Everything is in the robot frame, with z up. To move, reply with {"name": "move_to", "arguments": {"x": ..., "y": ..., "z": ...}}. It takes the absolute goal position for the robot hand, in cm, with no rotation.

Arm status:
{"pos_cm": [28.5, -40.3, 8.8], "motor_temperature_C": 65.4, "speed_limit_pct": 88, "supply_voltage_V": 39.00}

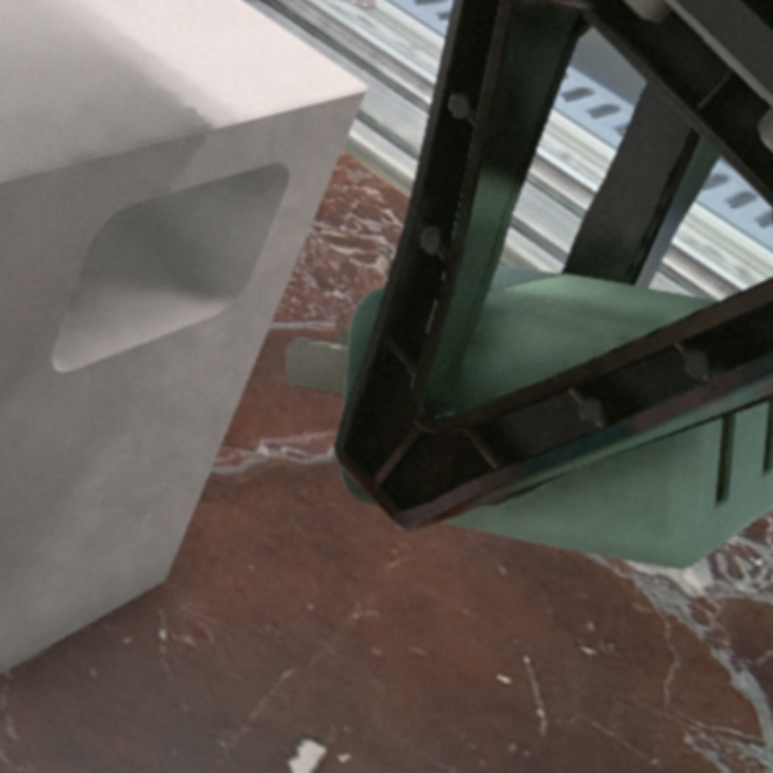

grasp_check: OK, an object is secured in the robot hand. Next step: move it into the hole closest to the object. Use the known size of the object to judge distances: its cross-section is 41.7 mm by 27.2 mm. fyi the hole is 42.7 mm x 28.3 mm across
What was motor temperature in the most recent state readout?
65.4 C
